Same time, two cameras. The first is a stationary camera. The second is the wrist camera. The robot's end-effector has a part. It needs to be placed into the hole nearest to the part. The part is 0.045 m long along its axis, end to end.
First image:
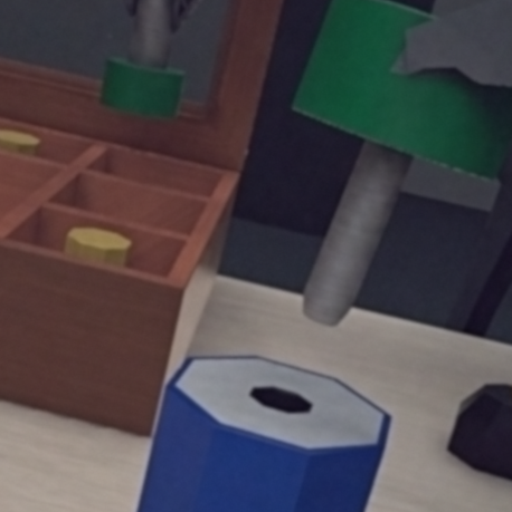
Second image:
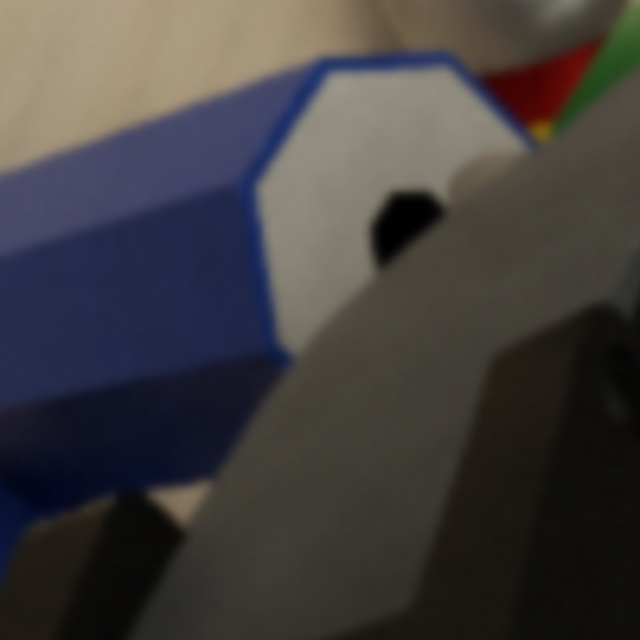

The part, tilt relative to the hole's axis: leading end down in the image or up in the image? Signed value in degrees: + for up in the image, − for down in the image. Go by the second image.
9

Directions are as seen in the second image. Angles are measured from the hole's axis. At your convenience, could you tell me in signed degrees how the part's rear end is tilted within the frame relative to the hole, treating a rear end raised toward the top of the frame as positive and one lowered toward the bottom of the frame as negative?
-9°

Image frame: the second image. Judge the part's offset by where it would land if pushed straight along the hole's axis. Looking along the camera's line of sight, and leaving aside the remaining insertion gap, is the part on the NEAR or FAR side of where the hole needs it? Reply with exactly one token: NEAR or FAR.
NEAR

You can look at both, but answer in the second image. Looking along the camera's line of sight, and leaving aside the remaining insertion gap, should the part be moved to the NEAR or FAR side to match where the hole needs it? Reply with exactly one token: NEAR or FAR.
FAR

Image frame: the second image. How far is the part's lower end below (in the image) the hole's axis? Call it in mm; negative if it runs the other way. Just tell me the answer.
-3.1

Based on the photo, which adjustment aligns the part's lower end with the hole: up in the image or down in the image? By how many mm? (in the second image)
3.1 mm down
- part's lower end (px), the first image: (319,320)
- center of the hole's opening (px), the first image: (281,399)
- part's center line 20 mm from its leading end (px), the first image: (370,195)
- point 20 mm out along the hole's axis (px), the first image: (312,284)
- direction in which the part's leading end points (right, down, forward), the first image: [-0.32, 0.89, 0.32]
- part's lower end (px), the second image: (471,196)
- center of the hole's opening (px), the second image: (418,247)
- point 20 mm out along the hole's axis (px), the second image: (557,212)
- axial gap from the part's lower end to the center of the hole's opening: 16.6 mm
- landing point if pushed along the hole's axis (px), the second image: (358,226)
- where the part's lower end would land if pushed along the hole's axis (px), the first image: (291,417)

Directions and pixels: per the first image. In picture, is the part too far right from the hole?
Yes

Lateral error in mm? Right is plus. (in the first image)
2.4 mm

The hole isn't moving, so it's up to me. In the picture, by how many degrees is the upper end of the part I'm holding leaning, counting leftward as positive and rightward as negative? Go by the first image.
-7°

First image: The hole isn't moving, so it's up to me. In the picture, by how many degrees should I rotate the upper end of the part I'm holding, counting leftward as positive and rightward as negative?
7°

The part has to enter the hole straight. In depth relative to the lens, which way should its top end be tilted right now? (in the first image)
Toward the lens
